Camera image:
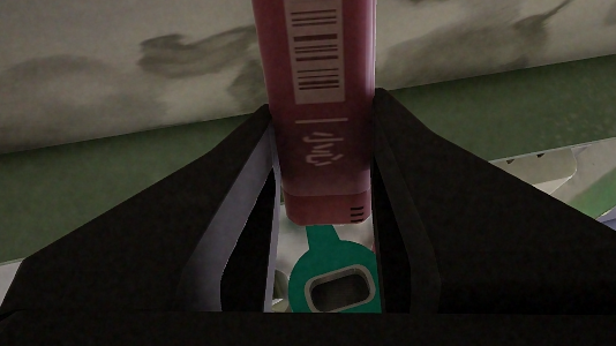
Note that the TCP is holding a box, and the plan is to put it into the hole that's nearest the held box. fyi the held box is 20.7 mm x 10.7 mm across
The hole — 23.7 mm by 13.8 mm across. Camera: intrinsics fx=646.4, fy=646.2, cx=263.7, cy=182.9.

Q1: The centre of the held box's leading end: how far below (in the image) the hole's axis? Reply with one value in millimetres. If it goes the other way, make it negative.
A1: +3
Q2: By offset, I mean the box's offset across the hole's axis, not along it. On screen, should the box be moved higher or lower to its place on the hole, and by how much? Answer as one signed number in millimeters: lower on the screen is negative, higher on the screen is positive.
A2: +3 mm
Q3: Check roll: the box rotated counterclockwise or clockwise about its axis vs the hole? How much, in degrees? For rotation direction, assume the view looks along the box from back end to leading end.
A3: 16° clockwise
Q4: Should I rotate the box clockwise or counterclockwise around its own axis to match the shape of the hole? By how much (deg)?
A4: 16° counterclockwise
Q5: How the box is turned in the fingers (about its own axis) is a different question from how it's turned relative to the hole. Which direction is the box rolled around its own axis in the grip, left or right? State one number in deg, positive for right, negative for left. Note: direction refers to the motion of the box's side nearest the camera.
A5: +2
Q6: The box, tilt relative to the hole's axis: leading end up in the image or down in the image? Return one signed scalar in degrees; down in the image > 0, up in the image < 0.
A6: +16
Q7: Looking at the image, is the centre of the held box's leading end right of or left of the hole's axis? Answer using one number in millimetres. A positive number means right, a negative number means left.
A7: 0
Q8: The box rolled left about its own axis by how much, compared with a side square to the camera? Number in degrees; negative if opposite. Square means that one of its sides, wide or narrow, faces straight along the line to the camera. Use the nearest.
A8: +2
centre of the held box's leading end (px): [329, 211]
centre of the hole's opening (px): [339, 289]
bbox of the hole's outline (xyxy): [309, 268, 370, 312]
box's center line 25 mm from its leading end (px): [324, 145]
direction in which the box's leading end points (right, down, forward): [0.12, 0.59, 0.80]
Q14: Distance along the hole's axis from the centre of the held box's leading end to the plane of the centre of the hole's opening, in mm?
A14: Hard to tell from nearly end-on: about 104 to 131 mm. A look from the side would help.
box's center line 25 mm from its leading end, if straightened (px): [324, 173]
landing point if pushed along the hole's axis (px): [339, 297]
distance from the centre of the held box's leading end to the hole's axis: 3 mm
